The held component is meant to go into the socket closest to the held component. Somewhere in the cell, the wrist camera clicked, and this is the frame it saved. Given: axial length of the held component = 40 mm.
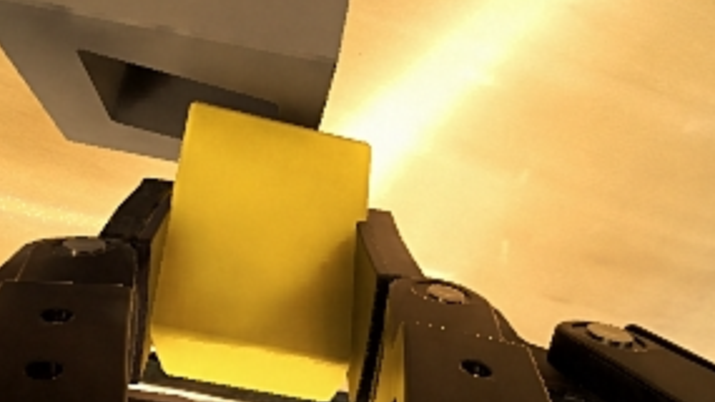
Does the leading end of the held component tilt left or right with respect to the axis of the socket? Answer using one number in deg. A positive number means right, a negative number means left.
-3
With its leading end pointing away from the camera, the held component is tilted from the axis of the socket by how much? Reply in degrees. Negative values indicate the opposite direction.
10
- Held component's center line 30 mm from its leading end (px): (257, 315)
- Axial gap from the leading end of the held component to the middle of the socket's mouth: 4.6 mm
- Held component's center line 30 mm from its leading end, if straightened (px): (246, 318)
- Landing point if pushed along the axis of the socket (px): (282, 140)
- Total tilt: 10 degrees
